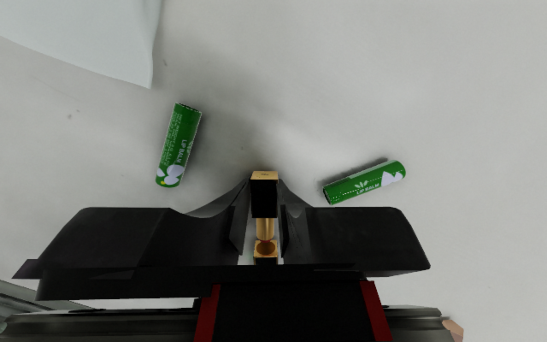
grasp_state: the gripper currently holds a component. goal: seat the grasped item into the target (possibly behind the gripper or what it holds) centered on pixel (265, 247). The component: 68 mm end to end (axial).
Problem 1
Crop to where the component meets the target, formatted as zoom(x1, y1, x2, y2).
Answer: zoom(210, 180, 310, 280)
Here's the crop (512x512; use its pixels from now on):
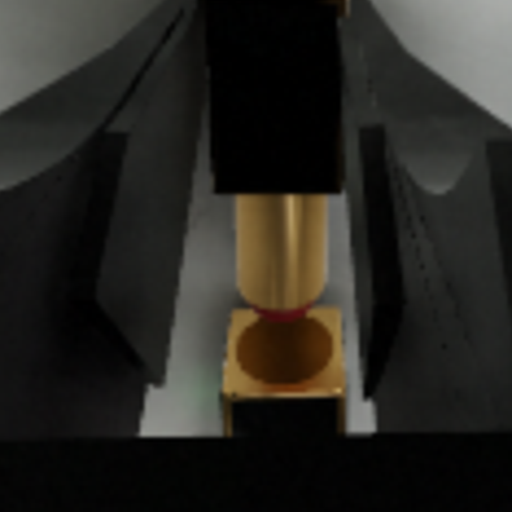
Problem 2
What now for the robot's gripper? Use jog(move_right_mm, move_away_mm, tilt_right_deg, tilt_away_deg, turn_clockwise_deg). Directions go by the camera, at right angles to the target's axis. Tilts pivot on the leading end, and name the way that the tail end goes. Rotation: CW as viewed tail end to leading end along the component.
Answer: jog(0.2, -3.1, -1, 2, 0)
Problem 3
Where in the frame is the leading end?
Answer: [281, 301]
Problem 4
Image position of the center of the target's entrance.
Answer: [284, 346]
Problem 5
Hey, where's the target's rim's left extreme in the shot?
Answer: [234, 350]
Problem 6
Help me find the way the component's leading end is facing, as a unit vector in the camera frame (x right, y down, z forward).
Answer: [-0.01, 0.95, 0.30]
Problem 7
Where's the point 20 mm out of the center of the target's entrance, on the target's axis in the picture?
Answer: [281, 257]
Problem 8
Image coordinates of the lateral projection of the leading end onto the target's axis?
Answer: [283, 312]
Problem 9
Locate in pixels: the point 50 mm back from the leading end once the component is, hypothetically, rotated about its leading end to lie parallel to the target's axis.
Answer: [273, 63]
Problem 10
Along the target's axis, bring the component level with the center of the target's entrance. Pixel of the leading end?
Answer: [283, 335]
